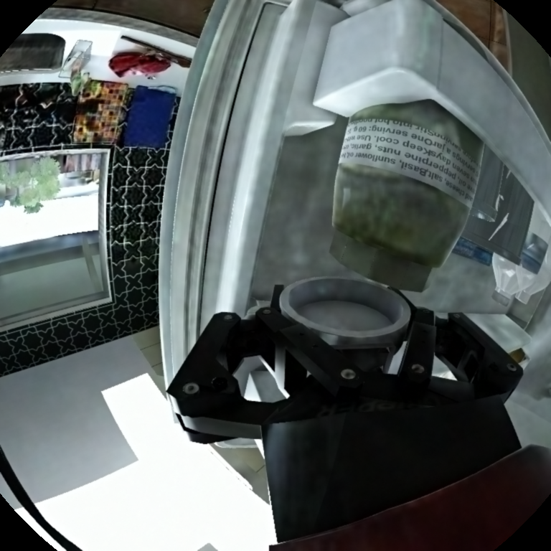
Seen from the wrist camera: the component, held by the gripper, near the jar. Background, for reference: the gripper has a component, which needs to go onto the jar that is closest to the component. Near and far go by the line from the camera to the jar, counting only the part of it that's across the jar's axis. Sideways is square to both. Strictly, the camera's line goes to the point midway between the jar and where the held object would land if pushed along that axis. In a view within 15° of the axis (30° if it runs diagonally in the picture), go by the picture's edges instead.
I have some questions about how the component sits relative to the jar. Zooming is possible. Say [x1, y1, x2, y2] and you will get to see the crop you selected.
[200, 190, 490, 480]
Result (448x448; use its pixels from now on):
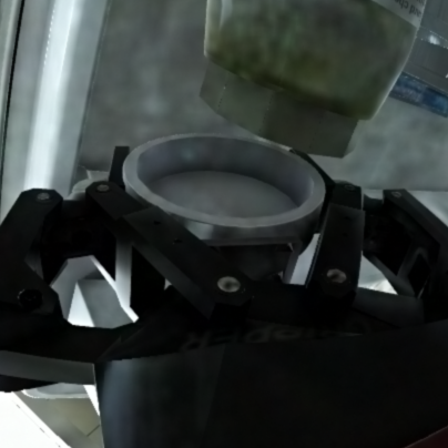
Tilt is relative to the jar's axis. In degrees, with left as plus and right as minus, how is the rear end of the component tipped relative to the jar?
-12°
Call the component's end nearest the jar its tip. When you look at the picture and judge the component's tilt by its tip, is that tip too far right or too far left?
The tip is too far left.
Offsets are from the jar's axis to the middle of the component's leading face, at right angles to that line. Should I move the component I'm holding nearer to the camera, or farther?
I should move it farther.
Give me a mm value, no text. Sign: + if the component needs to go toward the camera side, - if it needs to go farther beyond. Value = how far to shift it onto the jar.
-27
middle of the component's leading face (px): (225, 168)
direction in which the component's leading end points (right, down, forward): [0.01, -0.94, -0.34]
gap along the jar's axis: 0.018 m
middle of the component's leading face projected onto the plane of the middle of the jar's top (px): (242, 124)
